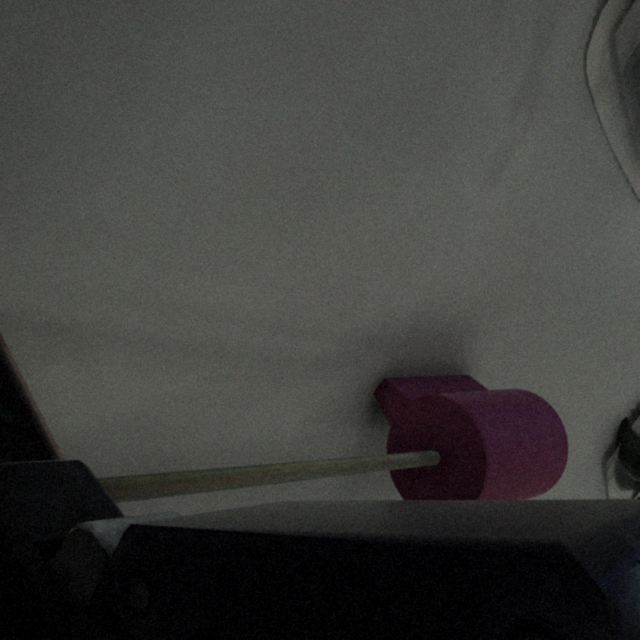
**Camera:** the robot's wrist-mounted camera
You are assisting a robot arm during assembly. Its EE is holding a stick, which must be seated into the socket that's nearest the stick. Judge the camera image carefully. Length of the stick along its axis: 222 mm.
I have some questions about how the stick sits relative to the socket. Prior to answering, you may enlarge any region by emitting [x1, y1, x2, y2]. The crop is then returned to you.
[390, 420, 490, 520]
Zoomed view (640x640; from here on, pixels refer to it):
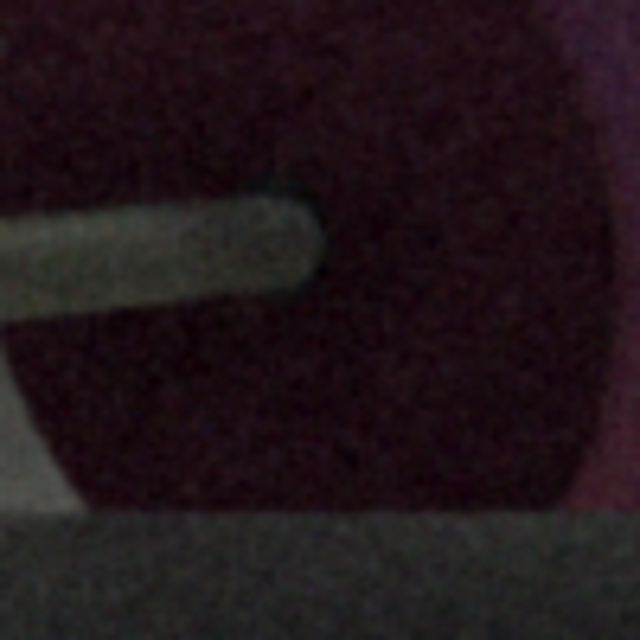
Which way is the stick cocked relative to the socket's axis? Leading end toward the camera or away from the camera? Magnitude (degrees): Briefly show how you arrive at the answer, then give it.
If it were straight, the stick would be seen about 37° from end-on
It's seen about 33° from end-on
Its rear end leans 37 - 33 = 4° toward the camera, so its leading end points away from the camera
So: away, 4°
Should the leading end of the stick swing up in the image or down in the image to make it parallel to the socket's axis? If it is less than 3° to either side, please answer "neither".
neither
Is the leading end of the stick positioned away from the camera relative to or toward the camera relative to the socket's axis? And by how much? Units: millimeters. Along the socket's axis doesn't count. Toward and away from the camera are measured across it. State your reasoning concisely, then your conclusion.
Leading end at [297, 239], socket at [278, 237]
Gap along the axis ≈ 0.8 mm
Pushed straight in, it lands at [306, 237]
Its miss has a component of 28.2 px toward the camera
Scale that way ≈ 15.68 px/mm
Offset = 28.2 / 15.68 = 1.8 mm
So: toward, 1.8 mm
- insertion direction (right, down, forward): [0.72, 0.03, 0.69]
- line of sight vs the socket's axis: 38°
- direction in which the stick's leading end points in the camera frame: [0.67, 0.09, 0.74]
